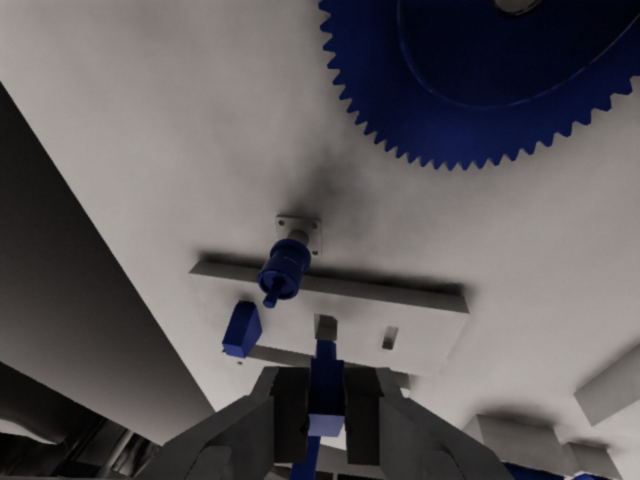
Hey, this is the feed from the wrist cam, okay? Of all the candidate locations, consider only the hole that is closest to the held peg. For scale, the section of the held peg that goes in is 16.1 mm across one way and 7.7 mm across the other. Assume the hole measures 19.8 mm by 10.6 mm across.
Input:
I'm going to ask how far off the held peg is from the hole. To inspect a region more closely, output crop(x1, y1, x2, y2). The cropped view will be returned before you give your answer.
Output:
crop(210, 240, 400, 430)
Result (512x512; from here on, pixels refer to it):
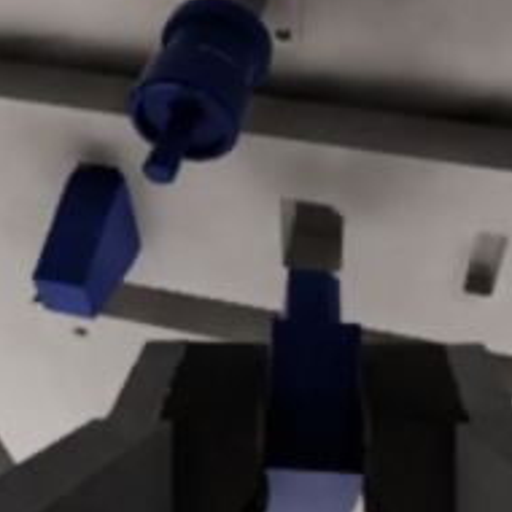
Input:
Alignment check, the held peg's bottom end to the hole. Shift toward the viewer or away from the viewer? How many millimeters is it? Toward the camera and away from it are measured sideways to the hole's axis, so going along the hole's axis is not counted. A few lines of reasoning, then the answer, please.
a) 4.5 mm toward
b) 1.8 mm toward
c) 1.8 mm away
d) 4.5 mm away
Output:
Leading end at (309, 299), hole at (311, 239)
Gap along the axis ≈ 13.0 mm
Pushed straight in, it lands at (324, 226)
Its miss has a component of 15.7 px toward the viewer
Scale that way ≈ 3.52 px/mm
Offset = 15.7 / 3.52 = 4.5 mm
So: d
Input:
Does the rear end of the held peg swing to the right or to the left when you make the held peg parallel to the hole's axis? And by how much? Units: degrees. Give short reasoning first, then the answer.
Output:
Leading end at (309, 299)
20 mm back along its center line: (308, 451)
If it were straight, that would be at (280, 446)
The difference has a component of 28.4 px to the right
At about 7.96 px/mm, that's 28.4 / 7.96 = 3.6 mm
Its rear end leans asin(3.6 / 20) = 10° that way, so its leading end points to the left
So: Left, 10°
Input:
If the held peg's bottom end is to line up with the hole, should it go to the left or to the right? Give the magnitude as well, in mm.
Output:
Left, 1.6 mm
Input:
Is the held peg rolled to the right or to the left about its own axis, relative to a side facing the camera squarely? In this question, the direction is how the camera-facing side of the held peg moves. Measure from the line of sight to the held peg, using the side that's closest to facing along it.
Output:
Right
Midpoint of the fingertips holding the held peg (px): (315, 393)
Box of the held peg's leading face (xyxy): [280, 268, 339, 326]
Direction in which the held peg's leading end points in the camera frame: [0.02, -0.60, 0.80]
